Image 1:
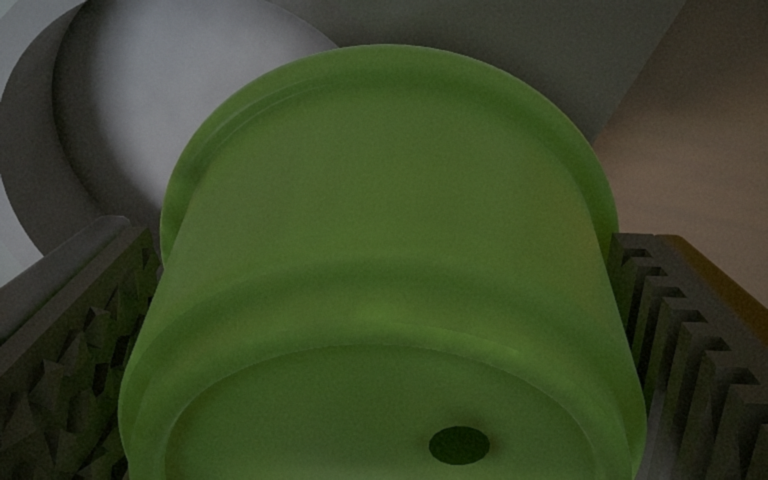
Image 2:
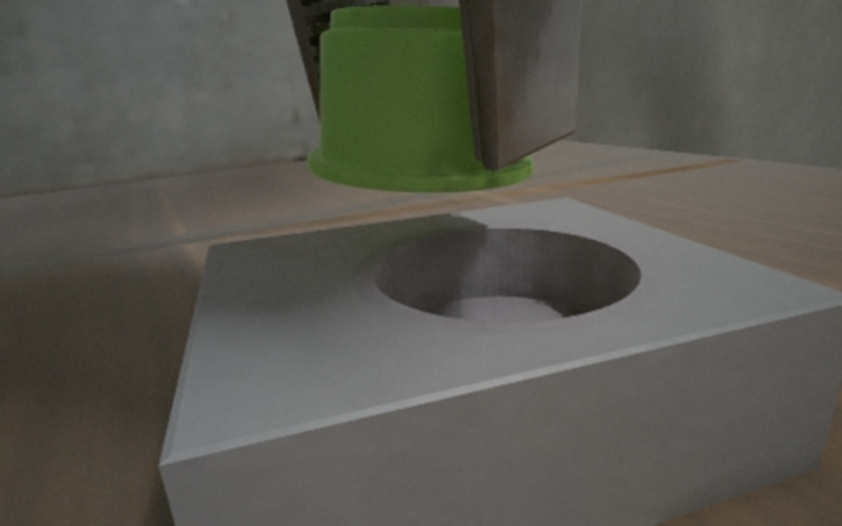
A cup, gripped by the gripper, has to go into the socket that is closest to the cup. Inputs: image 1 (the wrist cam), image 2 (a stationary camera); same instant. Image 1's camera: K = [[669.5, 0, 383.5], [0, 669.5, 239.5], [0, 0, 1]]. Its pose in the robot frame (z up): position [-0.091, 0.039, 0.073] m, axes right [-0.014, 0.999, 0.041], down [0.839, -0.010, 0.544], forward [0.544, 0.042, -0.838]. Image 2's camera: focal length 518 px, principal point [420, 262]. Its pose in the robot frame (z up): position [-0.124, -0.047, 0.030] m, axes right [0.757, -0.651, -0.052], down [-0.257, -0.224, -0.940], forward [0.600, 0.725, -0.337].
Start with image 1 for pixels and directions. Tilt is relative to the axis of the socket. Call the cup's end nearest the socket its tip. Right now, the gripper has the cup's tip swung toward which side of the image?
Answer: Right
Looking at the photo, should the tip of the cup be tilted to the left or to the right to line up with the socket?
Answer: To the left.
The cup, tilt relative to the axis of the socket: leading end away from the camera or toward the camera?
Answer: Toward
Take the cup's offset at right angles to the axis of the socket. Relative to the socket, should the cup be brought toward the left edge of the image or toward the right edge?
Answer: It should be brought toward the left edge.
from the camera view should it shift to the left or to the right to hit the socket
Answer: to the left
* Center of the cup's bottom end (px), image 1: [388, 259]
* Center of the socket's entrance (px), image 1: [205, 188]
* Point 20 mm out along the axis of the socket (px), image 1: [172, 275]
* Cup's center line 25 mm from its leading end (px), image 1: [380, 439]
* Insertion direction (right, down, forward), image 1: [-0.04, -0.54, 0.84]
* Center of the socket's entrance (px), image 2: [501, 264]
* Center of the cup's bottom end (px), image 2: [420, 167]
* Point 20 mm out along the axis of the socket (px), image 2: [501, 166]
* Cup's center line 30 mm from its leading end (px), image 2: [423, 21]
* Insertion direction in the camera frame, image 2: [0.05, 0.94, 0.34]
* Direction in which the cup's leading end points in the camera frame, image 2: [-0.02, 0.93, 0.36]
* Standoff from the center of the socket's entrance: 17.8 mm
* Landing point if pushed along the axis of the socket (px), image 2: [424, 242]
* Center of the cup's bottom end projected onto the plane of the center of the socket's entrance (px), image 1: [382, 184]
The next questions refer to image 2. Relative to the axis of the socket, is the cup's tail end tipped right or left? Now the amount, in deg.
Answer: Right, 4 degrees
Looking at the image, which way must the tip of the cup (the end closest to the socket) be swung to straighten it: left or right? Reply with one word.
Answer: right
